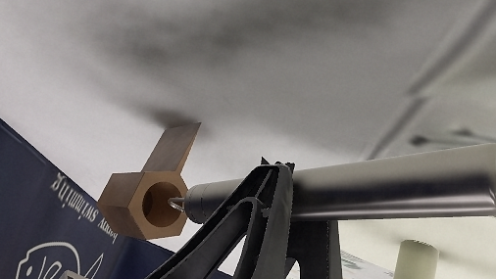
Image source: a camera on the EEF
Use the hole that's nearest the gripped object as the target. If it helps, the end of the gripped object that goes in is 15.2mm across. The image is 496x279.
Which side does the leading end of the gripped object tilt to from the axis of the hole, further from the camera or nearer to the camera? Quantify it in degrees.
nearer, 4°
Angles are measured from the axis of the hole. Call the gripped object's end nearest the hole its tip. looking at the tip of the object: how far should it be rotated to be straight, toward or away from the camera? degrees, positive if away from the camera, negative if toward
+4°
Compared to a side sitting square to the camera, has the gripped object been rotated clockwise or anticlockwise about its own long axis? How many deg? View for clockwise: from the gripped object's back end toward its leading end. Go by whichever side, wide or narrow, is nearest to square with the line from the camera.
clockwise, 29°
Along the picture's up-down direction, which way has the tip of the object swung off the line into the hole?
Downward
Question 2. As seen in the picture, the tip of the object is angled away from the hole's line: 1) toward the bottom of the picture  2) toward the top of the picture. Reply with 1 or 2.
1
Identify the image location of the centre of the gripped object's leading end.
(174, 206)
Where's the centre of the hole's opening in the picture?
(163, 204)
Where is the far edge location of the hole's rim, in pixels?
(182, 205)
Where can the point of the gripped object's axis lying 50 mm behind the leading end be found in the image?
(259, 198)
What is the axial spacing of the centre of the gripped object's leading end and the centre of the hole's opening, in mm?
10.1 mm
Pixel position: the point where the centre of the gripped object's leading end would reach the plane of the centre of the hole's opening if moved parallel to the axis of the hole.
(163, 205)
